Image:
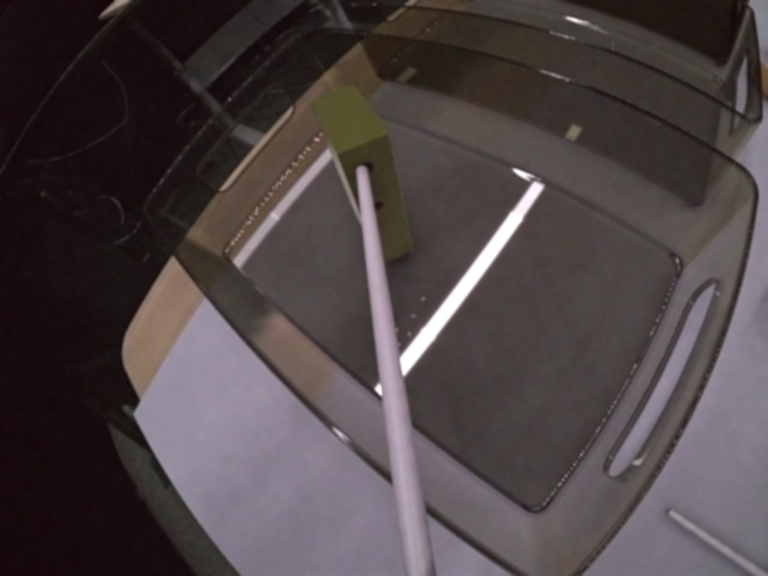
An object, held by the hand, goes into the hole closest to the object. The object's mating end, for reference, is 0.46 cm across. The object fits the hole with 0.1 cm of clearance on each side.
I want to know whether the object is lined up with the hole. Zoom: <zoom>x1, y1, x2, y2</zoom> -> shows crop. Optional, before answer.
<zoom>320, 150, 420, 250</zoom>
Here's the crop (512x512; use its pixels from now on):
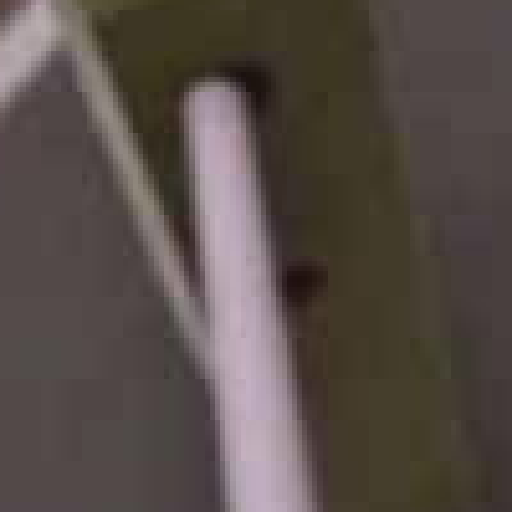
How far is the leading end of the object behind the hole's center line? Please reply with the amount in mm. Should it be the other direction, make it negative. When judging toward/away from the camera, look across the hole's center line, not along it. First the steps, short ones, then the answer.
Leading end at (214, 97), hole at (234, 98)
Gap along the axis ≈ 1.5 mm
Pushed straight in, it lands at (206, 84)
Its miss has a component of 26.3 px toward the viewer
Scale that way ≈ 9.55 px/mm
Offset = 26.3 / 9.55 = 2.8 mm
=> -2.8
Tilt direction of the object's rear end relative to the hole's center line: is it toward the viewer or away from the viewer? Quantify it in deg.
10° toward
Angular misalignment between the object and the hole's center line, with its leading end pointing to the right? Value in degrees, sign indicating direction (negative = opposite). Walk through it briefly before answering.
Leading end at (214, 97)
30 mm back along its center line: (256, 400)
If it were straight, that would be at (382, 404)
The difference has a component of 106.2 px to the left
At about 16.46 px/mm, that's 106.2 / 16.46 = 6.5 mm
Its rear end leans asin(6.5 / 30) = 13° that way, so its leading end points to the right
=> 13
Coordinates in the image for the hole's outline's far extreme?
(249, 125)
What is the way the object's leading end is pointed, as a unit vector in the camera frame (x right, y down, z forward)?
[-0.13, -0.83, 0.55]
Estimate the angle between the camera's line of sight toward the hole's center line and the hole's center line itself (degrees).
46
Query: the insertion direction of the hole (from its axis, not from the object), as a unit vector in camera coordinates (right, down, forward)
[-0.38, -0.82, 0.43]
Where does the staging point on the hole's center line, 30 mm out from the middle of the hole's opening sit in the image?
(401, 398)
